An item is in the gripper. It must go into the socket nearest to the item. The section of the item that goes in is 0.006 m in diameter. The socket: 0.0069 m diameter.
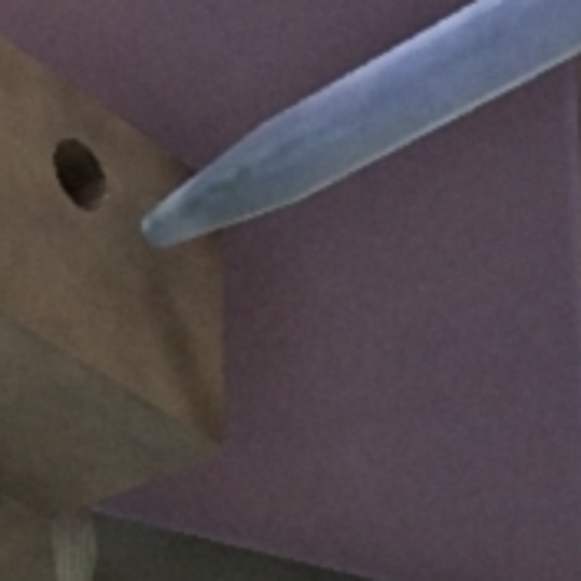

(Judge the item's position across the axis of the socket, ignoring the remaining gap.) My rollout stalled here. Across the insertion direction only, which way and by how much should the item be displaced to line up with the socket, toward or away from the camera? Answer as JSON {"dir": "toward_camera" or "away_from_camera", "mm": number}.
{"dir": "toward_camera", "mm": 2.1}

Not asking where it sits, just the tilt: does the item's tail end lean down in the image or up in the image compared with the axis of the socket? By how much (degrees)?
Up, 4°

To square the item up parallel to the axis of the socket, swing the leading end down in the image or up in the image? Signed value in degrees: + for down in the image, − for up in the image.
-4

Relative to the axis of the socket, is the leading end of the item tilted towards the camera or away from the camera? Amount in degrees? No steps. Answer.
Away, 12°

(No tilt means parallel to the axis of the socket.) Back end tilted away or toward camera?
toward

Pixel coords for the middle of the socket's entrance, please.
(80, 175)

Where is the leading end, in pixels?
(156, 230)

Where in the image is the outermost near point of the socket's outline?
(59, 185)

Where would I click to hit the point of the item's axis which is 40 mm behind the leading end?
(519, 22)

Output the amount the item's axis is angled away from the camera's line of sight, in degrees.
46°

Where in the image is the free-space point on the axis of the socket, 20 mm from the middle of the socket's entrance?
(276, 76)

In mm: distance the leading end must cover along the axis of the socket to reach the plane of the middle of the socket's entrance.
2.9 mm

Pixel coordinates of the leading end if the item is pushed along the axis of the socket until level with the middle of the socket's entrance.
(129, 243)
